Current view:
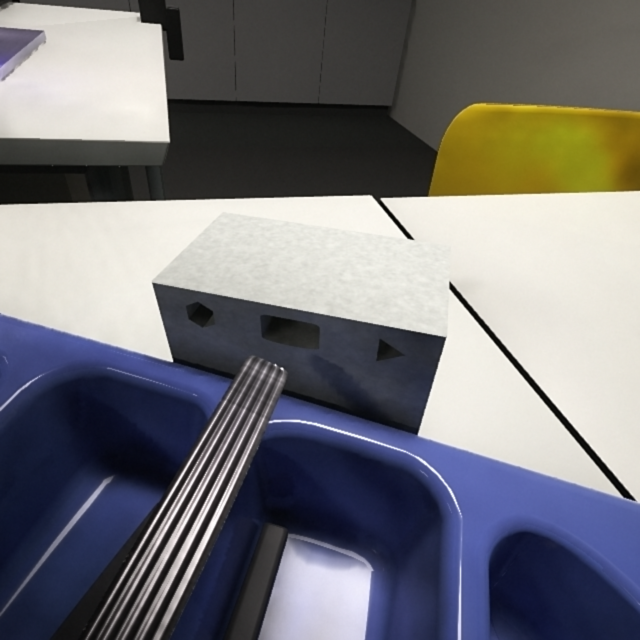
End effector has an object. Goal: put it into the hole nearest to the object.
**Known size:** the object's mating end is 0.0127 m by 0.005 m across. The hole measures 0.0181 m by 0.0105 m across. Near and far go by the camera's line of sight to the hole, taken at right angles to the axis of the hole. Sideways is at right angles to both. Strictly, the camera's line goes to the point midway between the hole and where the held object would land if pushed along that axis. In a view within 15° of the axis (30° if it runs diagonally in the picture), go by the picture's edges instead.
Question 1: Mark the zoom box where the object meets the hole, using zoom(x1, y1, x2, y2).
zoom(110, 220, 380, 490)
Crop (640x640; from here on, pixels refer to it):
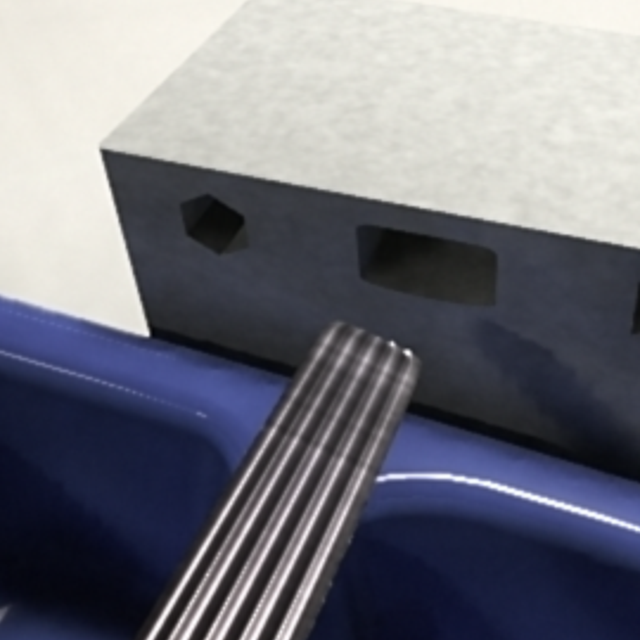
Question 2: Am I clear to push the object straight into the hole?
No. Twist the object 19° counterclockwise, as seen from its rear end. Then slide it straight in.
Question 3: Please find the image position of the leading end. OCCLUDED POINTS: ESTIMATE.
[374, 348]
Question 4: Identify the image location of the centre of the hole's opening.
[426, 267]
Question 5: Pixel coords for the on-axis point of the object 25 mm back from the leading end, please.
[274, 538]
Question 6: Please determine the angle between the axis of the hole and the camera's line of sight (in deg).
44°
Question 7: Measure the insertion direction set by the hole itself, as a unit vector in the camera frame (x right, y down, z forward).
[0.25, -0.61, 0.75]
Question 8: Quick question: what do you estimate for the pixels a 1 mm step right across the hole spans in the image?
8.0
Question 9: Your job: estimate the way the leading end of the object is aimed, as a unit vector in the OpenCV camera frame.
[0.28, -0.61, 0.74]
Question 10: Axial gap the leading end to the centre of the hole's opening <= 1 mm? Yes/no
No
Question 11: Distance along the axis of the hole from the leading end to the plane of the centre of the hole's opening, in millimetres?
17 mm
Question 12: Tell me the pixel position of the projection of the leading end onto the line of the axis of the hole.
[380, 362]
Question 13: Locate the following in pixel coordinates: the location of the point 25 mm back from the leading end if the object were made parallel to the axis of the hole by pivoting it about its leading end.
[279, 537]
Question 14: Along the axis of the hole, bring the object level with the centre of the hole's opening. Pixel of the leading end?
[421, 254]
